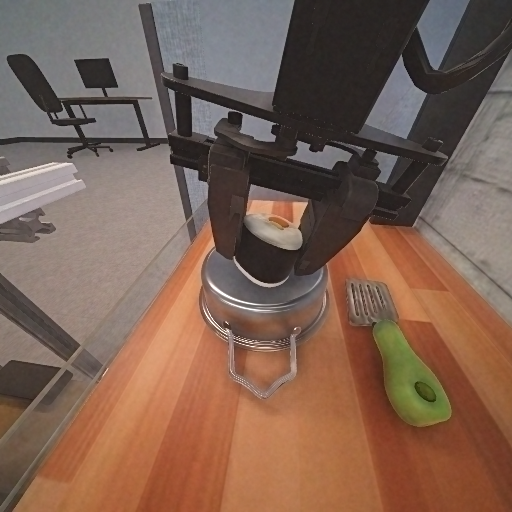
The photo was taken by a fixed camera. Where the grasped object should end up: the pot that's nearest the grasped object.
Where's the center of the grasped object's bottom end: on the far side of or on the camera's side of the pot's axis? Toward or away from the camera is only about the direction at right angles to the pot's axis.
camera's side

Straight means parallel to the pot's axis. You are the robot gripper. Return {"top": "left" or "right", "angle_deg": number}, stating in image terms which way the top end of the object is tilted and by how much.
{"top": "right", "angle_deg": 14}

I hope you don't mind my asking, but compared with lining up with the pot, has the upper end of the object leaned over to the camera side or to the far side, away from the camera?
Far side

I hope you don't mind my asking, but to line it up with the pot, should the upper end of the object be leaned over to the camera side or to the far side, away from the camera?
Camera side

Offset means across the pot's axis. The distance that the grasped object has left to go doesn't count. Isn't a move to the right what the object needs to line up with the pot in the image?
Yes

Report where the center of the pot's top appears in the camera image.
(264, 259)

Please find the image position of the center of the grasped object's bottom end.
(261, 264)

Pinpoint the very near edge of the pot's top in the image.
(263, 308)

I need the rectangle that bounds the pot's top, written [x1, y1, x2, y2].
[203, 228, 325, 308]

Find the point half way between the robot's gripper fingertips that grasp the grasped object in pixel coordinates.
(266, 248)

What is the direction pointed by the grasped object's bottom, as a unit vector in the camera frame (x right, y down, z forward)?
[-0.24, 0.79, 0.56]

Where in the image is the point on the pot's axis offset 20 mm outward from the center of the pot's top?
(264, 234)

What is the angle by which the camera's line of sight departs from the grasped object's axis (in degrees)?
54°

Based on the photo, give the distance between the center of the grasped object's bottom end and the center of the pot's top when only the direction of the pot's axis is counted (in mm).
8.9 mm

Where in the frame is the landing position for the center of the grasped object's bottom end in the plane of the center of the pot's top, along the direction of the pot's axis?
(261, 275)

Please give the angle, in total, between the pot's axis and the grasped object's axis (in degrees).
15°
